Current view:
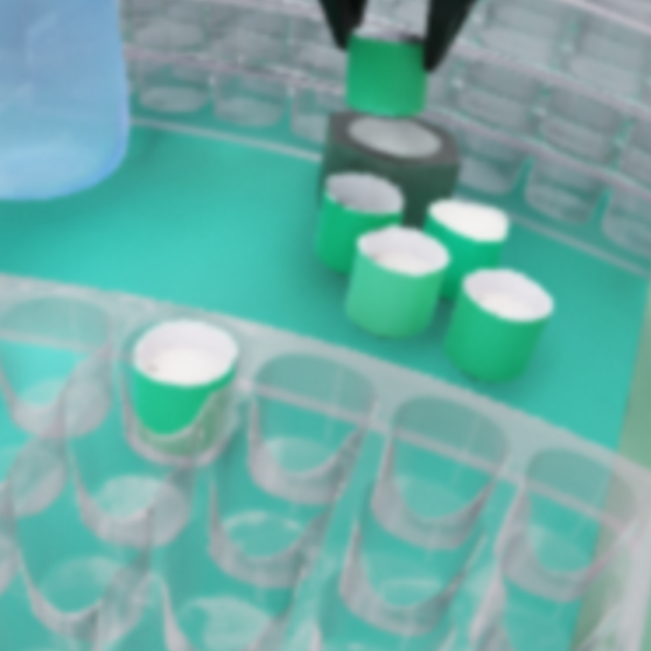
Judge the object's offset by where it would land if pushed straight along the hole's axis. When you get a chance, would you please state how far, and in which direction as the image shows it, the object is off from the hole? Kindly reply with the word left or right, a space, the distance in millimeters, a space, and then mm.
left 5.5 mm
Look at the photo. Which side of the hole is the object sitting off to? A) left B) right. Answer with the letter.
A
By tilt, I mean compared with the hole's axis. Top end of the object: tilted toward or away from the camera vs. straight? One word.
away
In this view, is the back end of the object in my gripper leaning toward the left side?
Yes
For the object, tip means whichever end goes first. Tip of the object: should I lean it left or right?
Left.
